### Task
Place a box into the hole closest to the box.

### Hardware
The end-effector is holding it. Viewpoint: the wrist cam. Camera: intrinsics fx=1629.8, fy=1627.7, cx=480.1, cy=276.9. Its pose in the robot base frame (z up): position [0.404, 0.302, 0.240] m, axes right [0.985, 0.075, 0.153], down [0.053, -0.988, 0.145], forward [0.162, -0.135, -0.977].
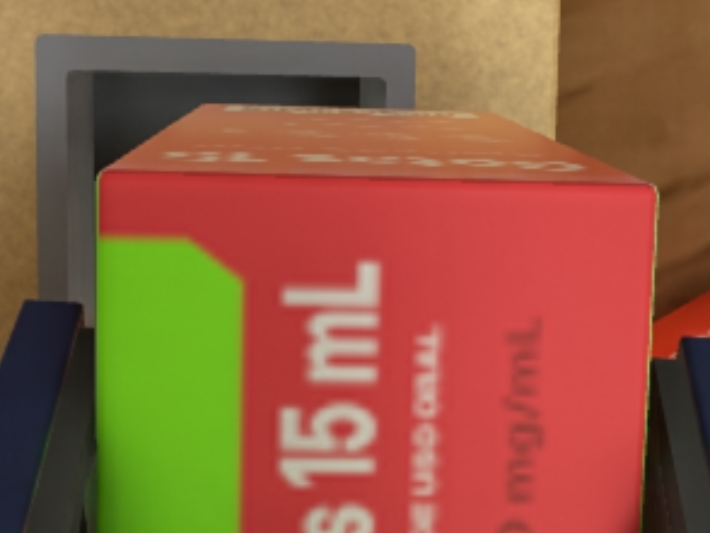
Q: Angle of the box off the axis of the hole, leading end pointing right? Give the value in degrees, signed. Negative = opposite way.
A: 3

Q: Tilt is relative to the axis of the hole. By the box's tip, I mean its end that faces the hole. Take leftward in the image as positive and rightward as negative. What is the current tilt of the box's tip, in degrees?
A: -3°

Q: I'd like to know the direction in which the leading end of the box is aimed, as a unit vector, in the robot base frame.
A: [0.05, 0.01, -1.00]

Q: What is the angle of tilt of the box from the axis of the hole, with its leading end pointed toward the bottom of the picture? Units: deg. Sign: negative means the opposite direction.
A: 0

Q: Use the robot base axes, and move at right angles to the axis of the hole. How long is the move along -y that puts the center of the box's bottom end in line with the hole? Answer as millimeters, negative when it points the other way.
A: -0.3

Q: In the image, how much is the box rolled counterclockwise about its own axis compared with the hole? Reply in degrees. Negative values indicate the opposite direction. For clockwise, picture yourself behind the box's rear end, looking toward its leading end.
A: 0

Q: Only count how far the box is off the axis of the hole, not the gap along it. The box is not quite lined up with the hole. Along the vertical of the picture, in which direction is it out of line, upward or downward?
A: Downward

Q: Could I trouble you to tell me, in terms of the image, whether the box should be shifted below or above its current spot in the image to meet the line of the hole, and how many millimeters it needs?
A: Above, 1.3 mm

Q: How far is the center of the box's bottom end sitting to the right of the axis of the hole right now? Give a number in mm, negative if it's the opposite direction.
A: 13.2

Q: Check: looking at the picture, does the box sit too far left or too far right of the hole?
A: Too far right

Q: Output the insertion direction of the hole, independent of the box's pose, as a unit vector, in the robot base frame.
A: [0.00, 0.00, -1.00]
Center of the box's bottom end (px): (346, 282)
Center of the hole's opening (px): (227, 256)
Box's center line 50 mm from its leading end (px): (358, 373)
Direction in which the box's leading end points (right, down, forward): [-0.10, -0.15, 0.98]
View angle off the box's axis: 9 degrees
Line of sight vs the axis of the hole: 8 degrees

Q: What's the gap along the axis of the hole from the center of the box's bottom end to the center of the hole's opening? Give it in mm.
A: Hard to tell from nearly end-on: roughly 0 to 19 mm. A look from the side would settle it.
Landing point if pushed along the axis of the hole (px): (337, 264)
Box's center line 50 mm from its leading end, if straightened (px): (390, 370)
